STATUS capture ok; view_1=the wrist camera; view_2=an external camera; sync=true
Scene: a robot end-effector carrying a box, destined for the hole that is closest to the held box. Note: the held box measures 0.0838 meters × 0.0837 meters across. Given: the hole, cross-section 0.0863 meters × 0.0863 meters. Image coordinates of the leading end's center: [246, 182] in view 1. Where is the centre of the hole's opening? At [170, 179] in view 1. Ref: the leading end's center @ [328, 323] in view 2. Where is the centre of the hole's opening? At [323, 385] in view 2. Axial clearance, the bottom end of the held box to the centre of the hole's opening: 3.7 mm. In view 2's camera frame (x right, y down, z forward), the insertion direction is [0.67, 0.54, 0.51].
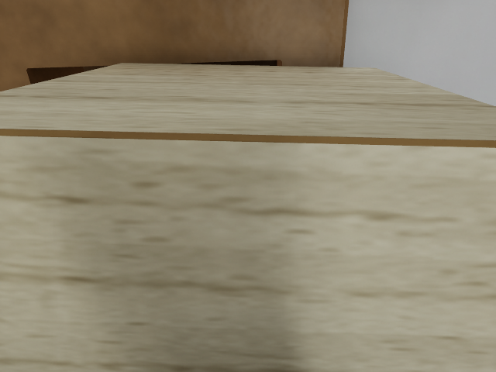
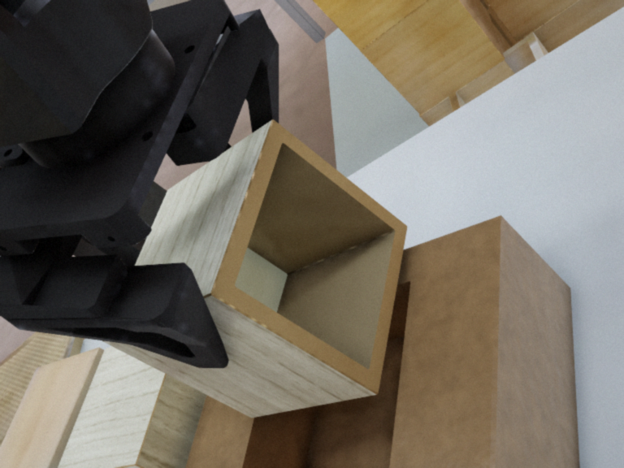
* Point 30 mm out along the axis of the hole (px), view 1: [148, 223]
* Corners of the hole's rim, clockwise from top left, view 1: [25, 68], [282, 59], [280, 264], [90, 265]
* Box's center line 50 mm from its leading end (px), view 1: [239, 263]
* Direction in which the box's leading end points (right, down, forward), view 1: [0.03, -0.41, 0.91]
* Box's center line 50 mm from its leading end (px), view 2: [247, 271]
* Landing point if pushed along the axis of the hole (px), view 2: [333, 327]
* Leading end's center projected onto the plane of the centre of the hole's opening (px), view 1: [246, 177]
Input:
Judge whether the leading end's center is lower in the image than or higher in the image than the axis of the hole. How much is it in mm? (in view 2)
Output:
Higher, 24.6 mm
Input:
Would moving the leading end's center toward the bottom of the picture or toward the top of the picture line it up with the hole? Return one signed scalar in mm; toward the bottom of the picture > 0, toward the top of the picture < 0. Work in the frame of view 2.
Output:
+24.6
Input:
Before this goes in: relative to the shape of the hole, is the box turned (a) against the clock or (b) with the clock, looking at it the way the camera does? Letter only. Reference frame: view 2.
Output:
b
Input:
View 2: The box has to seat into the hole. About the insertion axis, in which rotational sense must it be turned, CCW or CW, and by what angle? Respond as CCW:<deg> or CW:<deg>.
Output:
CCW:3
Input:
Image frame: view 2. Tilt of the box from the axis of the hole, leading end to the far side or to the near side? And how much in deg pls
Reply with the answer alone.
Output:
Near side, 4 degrees
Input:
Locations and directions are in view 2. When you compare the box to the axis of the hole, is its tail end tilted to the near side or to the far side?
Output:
Far side
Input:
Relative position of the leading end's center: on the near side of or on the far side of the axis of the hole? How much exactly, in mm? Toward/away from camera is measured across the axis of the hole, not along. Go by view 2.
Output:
Far side, 16.9 mm
